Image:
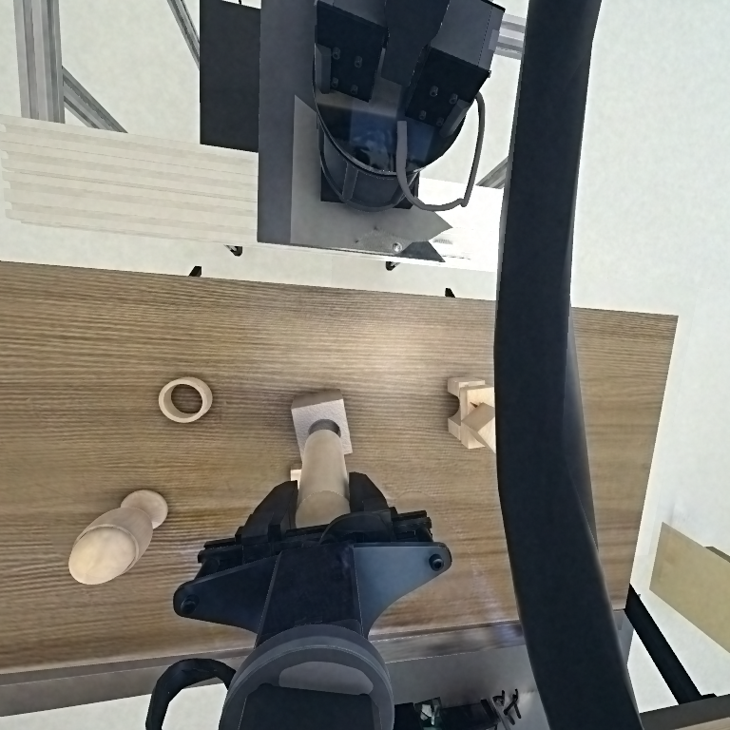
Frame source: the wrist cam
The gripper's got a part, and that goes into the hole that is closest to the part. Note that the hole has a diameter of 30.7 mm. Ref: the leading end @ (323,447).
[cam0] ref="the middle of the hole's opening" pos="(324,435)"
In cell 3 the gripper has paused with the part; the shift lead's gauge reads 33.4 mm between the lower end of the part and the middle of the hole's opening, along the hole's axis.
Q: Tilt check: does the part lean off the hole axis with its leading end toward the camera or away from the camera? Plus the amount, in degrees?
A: Toward, 0.3°

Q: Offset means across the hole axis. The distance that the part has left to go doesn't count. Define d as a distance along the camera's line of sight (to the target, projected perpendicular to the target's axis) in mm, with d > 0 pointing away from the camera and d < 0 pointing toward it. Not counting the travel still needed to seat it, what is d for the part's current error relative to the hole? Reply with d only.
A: -2.4

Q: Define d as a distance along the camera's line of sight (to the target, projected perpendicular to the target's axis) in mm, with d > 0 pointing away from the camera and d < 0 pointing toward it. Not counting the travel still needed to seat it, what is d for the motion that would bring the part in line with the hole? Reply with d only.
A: 2.4

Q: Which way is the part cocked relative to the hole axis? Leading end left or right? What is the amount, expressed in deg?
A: Right, 1.4°
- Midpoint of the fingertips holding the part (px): (324,494)
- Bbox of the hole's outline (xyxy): [307, 418, 340, 450]
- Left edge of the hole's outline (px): (307,436)
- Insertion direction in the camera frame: [-0.16, -0.13, 0.98]
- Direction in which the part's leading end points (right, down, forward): [-0.14, -0.14, 0.98]
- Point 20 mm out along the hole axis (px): (324,443)
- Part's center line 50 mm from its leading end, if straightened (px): (325,477)
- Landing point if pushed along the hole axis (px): (322,432)
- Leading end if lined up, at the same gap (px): (325,449)
